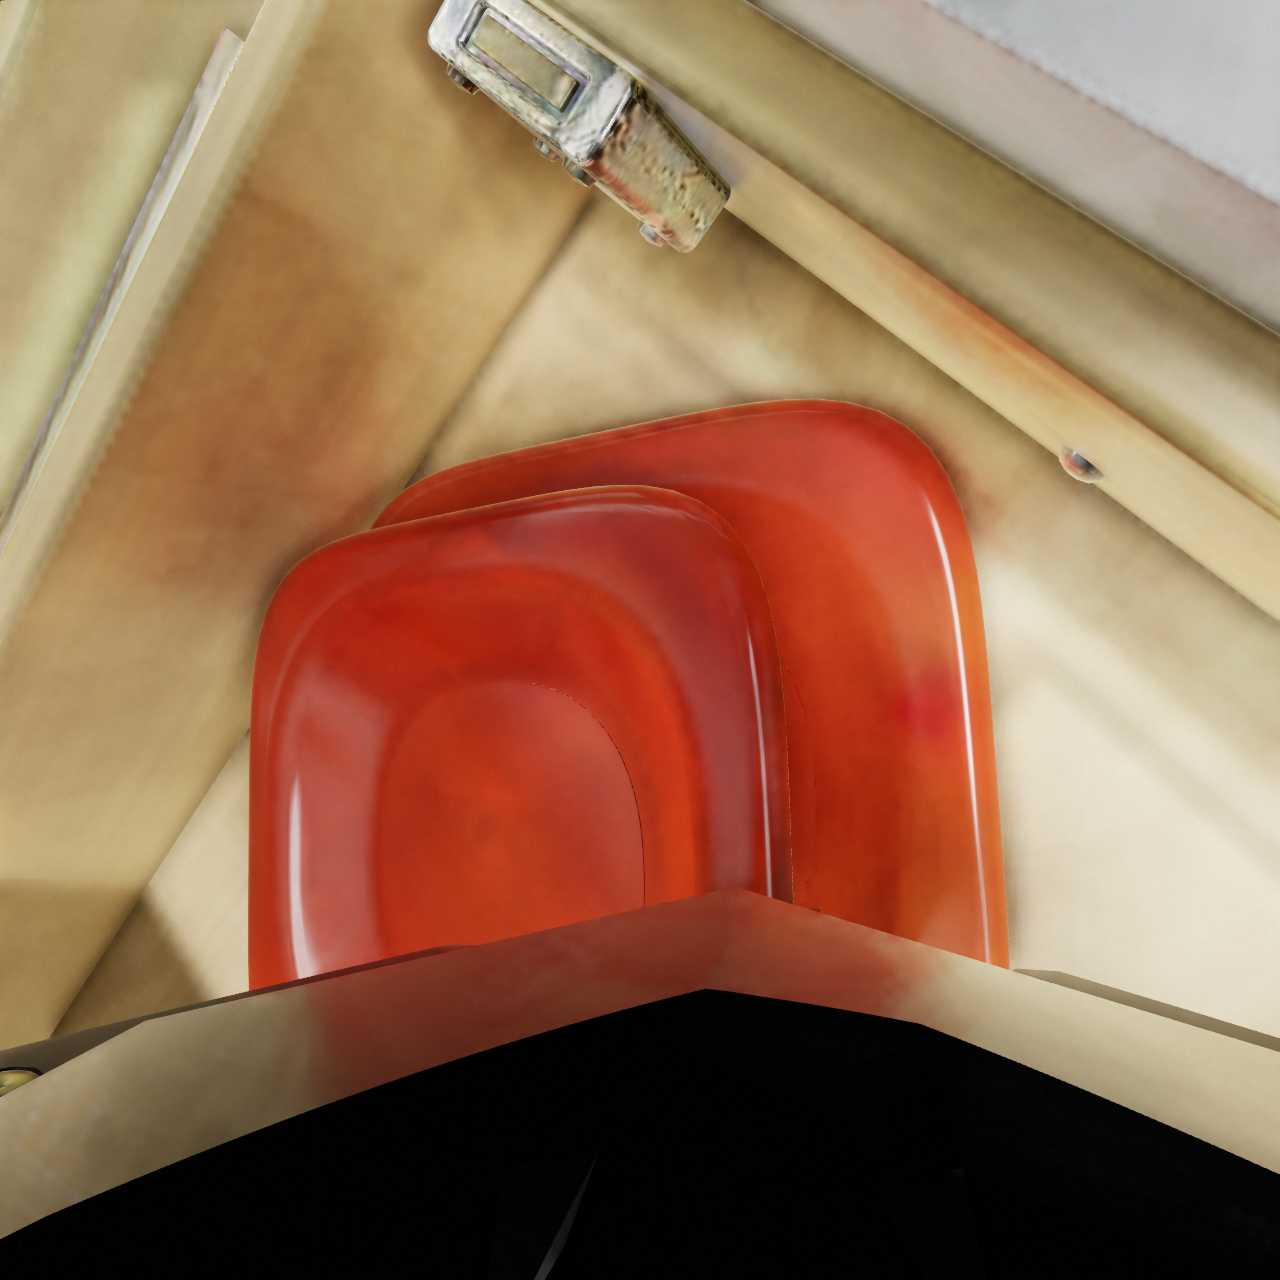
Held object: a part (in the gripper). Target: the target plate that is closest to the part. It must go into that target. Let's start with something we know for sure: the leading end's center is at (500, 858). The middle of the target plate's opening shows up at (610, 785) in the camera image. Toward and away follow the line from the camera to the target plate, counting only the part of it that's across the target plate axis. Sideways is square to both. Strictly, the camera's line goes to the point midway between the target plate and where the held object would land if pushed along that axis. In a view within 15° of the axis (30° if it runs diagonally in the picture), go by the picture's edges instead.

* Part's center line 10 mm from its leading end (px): (467, 865)
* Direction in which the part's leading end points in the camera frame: [0.57, 0.05, 0.82]
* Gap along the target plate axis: 11.9 mm
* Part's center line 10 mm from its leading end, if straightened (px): (471, 869)
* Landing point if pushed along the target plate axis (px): (531, 847)

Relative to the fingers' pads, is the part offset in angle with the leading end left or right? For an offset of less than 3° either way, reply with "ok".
Right

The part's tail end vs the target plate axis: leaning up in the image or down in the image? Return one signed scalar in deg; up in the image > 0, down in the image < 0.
+5

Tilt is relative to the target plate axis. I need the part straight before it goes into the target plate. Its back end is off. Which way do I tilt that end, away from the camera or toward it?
Toward the camera.

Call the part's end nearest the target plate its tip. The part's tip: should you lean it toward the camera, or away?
away

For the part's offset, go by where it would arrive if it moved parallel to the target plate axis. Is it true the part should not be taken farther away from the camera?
Yes

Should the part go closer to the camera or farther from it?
Closer

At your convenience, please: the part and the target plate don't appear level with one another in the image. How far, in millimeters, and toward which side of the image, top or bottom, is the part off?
Toward the bottom, 7.3 mm

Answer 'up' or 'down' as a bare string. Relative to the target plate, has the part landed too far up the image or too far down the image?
down
